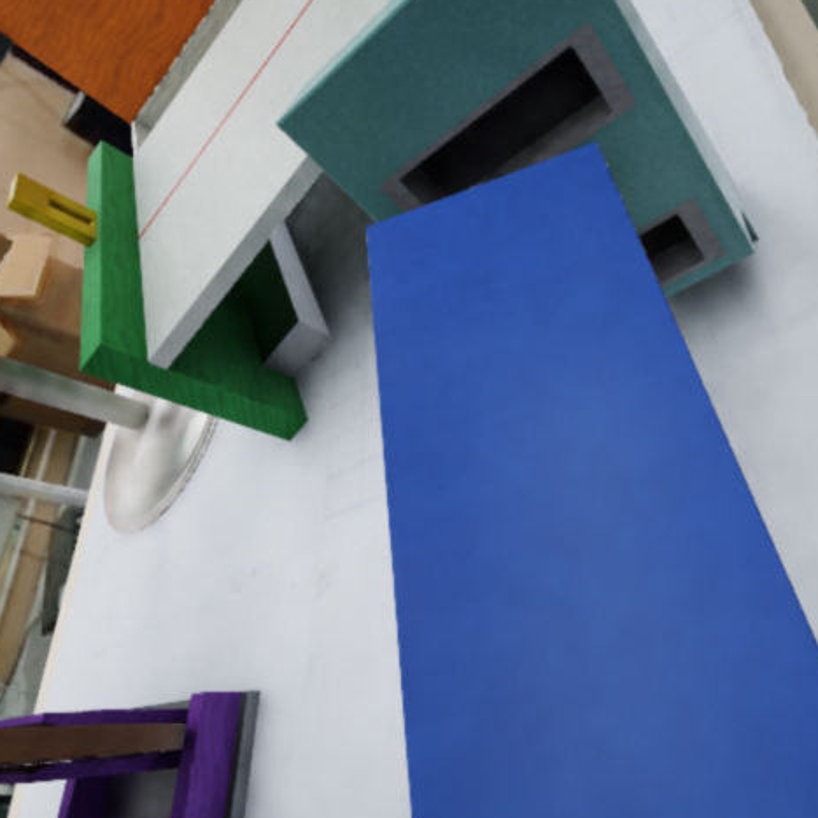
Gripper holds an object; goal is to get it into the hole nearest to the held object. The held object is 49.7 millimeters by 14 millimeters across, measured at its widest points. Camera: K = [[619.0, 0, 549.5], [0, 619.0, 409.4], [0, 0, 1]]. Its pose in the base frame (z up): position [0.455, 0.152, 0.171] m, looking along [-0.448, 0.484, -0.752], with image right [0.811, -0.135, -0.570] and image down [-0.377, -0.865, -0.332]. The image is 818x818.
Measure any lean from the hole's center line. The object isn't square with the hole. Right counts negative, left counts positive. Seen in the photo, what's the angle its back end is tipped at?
-15°
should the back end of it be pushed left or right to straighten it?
left
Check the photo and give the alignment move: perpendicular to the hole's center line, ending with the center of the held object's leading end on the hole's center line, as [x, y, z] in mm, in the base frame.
[0.2, 0.0, 0.1]
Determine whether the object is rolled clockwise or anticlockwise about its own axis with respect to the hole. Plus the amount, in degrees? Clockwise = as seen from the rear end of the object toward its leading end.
21° clockwise
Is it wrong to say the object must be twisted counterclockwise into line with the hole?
No
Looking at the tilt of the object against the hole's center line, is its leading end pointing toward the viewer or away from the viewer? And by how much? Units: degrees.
5° toward
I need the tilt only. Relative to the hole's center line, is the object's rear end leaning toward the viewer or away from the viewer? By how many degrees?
5° away
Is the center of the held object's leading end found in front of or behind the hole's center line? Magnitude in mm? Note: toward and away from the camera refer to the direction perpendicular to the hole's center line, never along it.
0.3 mm behind
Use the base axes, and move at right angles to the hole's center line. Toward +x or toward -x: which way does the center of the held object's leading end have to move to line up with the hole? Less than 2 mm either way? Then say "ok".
ok
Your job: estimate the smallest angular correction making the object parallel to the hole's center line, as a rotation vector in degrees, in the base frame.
[-15, -2, -6]
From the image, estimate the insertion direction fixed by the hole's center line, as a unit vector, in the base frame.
[0.00, 0.96, -0.27]
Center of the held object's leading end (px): [490, 210]
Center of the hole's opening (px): [500, 147]
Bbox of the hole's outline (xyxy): [398, 44, 613, 228]
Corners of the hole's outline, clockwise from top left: [398, 179], [571, 44], [613, 111], [445, 228]
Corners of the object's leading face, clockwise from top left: [365, 226], [596, 140], [608, 196], [396, 272]
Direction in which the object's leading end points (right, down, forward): [-0.21, -0.81, 0.55]
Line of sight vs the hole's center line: 26°
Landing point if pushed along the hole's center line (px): [500, 148]
